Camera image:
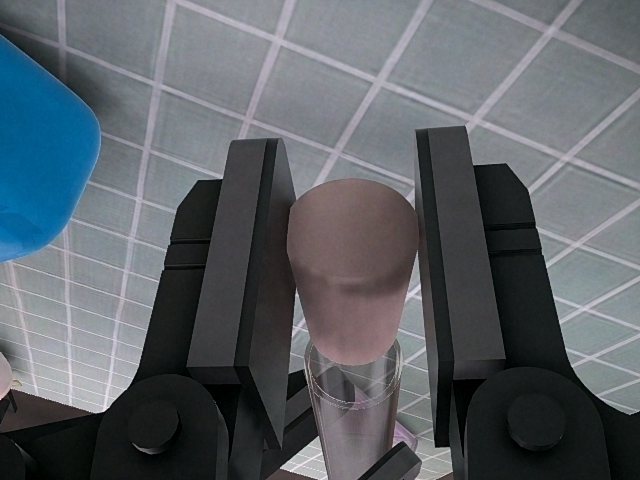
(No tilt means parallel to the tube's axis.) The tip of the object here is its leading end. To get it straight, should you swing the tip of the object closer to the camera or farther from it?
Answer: farther
